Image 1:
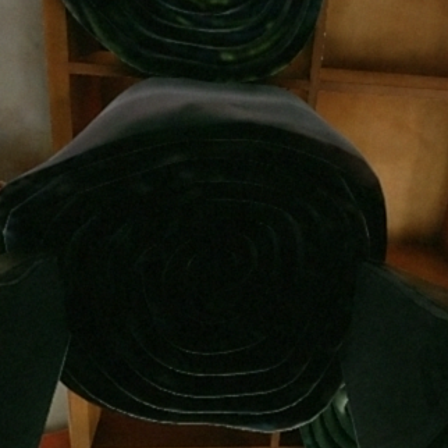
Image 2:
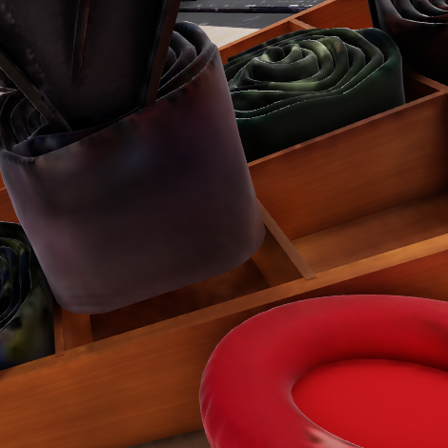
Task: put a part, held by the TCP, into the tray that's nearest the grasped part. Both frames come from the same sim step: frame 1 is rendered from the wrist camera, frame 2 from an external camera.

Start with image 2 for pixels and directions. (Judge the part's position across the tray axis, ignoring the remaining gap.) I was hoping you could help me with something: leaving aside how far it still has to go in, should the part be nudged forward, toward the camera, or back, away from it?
forward

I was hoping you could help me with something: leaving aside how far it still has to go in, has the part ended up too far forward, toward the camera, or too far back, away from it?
back

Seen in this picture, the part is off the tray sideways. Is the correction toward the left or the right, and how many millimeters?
Toward the right, 1.2 mm

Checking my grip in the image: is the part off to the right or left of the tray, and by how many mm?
Left, 1.2 mm

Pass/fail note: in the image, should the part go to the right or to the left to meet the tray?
To the right
